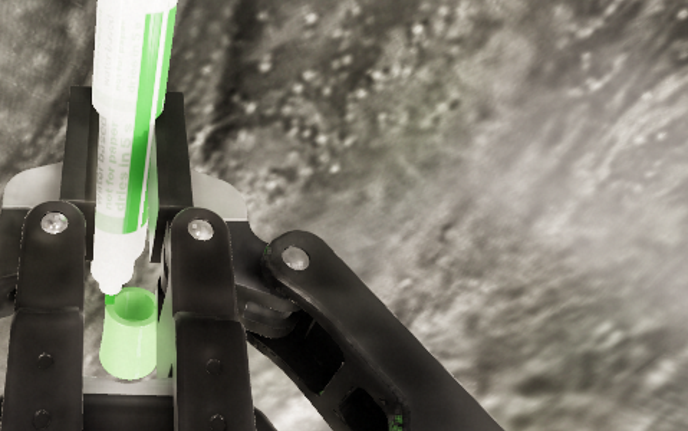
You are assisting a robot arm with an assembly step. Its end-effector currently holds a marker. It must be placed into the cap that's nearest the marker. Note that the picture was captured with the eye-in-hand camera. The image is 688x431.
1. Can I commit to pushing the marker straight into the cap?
Not yet. Tilt the marker's rear end 5° to the far side, pivoting on its leading end. Move the marker 7.5 mm right. Then slide it straight in.
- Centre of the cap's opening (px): x=133, y=305
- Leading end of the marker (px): x=109, y=300
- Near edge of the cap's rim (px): x=132, y=321
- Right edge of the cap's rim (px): x=154, y=307
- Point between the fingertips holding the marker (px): x=124, y=116
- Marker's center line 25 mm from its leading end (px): x=115, y=240
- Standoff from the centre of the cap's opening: 1.5 mm
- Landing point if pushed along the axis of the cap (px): x=109, y=304
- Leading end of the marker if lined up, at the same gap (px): x=134, y=302
